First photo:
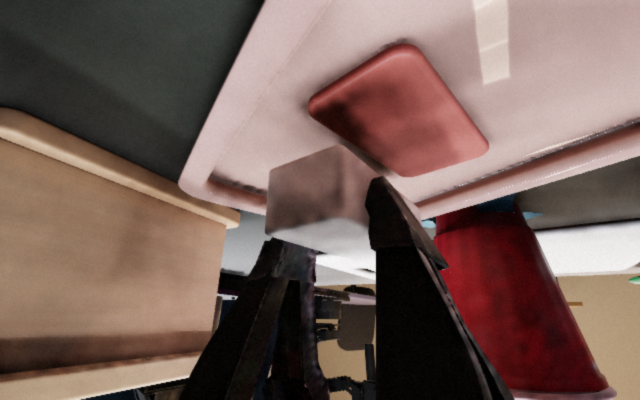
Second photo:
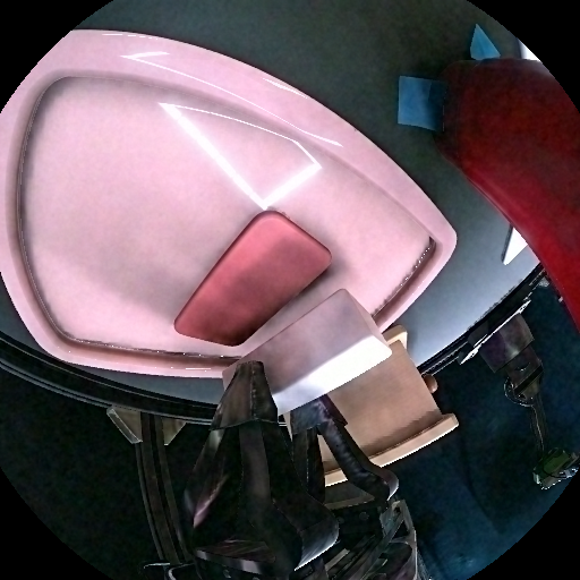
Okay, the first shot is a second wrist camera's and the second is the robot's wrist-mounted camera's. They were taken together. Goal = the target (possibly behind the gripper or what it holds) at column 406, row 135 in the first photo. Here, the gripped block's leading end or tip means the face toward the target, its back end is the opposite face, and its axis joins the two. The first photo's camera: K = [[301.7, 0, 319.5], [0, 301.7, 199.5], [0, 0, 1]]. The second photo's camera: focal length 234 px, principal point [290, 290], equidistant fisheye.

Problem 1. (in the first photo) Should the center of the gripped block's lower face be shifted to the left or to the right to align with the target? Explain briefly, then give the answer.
Leading end at [355, 189], target at [406, 135]
Gap along the axis ≈ 17.1 mm
Pushed straight on, it lands at [354, 153]
Its miss has a component of 53.4 px to the left
Scale that way ≈ 2.45 px/mm
Offset = 53.4 / 2.45 = 21.8 mm
=> Right
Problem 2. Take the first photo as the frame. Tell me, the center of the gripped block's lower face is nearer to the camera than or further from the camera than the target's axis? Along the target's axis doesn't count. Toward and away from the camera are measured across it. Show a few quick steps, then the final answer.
The first photo: leading end at [355, 189], target at [406, 135]
The second photo: leading end at [292, 342], target at [247, 298]
Let g be the gap along the axis, d the offset away from the first photo's camera, and s the offset to the right in the first photo
s ≈ -21.8 mm
In the first photo it looks 18.9 mm out along the axis: 0.85 g + 0.53 d + 0.05 s = 18.9
In the second photo it looks 15.1 mm across the axis (right is positive): 0.97 d - 0.22 s = 15.1
Solving: g = 16.9 mm, d = 10.6 mm
=> Further
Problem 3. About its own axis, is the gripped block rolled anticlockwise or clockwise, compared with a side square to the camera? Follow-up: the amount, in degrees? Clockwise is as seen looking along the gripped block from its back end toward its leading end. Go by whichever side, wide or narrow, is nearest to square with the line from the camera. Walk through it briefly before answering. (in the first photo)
Across its leading end, its midline runs from [325, 197] to [388, 180]
Square to the camera, that would run from [319, 191] to [391, 187]
So it's rolled about 29° anticlockwise
=> Anticlockwise, 29 degrees
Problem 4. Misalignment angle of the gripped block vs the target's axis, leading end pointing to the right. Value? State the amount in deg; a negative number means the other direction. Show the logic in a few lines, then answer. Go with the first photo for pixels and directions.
Leading end at [355, 189]
20 mm back along its center line: [357, 235]
If it were straight, that would be at [356, 235]
The difference has a component of 1.1 px to the right
At about 2.54 px/mm, that's 1.1 / 2.54 = 0.4 mm
Its back end leans asin(0.4 / 20) = 1° that way, so its leading end points to the left
=> -1
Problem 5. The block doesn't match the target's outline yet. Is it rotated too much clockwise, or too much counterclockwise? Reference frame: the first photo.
It's rotated too much clockwise.
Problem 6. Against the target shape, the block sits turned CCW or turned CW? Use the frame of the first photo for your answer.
CW
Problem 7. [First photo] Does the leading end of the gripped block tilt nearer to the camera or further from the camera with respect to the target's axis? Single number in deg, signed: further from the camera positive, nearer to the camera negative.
0
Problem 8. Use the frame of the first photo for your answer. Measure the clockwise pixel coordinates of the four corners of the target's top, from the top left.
[297, 111], [410, 42], [495, 154], [404, 181]
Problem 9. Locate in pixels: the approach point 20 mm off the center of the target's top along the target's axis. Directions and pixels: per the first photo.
[411, 181]
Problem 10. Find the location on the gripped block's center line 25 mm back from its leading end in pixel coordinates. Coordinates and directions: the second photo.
[309, 390]
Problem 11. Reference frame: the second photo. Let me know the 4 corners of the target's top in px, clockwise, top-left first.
[268, 206], [339, 259], [238, 349], [169, 332]
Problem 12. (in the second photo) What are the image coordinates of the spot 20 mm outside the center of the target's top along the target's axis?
[257, 335]
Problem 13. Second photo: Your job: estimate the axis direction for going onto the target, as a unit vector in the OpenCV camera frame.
[-0.30, -0.71, 0.64]
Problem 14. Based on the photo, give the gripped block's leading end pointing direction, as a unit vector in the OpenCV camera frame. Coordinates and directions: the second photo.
[-0.28, -0.70, 0.66]
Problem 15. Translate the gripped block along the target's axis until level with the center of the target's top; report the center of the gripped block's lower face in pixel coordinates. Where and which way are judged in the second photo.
[282, 314]
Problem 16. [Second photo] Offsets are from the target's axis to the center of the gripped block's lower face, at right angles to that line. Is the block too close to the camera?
No.
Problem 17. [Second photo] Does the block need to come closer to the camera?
Yes.
